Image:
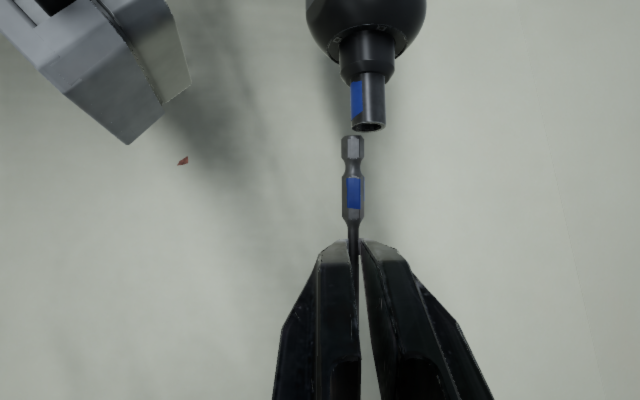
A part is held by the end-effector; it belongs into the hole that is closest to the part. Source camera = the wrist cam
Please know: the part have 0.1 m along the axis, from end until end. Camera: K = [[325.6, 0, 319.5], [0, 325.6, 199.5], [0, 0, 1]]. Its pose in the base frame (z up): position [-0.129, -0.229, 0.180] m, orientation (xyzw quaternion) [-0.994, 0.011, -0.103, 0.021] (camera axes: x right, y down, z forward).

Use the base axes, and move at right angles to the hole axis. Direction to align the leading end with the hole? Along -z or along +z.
+z

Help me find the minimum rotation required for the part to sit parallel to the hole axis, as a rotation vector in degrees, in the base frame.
[-13, 0, -3]

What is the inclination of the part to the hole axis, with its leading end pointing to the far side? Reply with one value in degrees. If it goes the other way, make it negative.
-13.1

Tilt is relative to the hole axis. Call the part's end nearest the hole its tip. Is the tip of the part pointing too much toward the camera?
Yes

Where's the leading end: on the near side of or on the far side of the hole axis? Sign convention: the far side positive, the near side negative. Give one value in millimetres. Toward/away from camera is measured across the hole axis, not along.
3.3

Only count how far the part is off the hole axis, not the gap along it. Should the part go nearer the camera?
Yes

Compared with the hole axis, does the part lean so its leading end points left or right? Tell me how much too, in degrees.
right, 1.4°

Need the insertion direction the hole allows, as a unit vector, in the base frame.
[0.02, 1.00, -0.04]

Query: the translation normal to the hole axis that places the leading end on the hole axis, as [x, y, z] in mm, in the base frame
[3.6, 0.1, 4.7]

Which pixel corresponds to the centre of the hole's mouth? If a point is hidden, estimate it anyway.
(368, 127)

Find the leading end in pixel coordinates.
(352, 135)

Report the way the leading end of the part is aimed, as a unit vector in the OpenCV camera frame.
[-0.02, -0.99, -0.14]

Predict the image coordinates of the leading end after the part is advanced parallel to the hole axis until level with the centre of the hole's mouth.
(352, 131)
